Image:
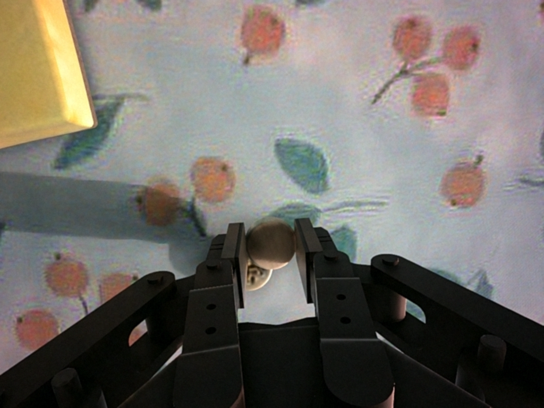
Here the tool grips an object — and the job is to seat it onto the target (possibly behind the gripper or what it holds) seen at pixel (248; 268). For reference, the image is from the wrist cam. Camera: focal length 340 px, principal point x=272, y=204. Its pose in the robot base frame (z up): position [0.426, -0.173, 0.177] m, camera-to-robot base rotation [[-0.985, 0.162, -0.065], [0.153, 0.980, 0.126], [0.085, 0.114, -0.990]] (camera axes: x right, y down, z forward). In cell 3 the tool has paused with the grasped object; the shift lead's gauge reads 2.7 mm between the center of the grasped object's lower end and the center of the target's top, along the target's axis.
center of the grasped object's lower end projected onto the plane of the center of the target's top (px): x=270, y=238

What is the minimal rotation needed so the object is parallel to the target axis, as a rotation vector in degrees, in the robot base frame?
[3, -4, 0]
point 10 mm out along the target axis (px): x=249, y=275

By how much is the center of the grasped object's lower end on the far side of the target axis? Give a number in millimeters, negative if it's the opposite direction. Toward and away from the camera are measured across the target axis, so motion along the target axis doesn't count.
-13.1

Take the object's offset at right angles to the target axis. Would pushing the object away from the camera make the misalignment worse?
No

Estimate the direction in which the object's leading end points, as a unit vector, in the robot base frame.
[-0.07, -0.05, -1.00]
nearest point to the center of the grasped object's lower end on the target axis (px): x=248, y=270

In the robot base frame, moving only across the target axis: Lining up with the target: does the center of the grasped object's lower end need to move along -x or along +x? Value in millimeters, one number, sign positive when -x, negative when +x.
-13.0
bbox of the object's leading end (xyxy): [246, 216, 294, 263]

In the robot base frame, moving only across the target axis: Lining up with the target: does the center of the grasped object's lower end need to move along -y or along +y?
+y

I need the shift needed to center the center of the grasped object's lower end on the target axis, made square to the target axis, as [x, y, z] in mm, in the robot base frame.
[13.0, 13.3, 0.0]
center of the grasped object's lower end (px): x=270, y=239
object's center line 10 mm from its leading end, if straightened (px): x=272, y=244

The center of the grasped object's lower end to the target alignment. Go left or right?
left

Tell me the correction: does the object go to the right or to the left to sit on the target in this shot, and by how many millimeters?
To the left, 13.2 millimeters
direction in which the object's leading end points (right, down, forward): [-0.02, -0.17, 0.98]
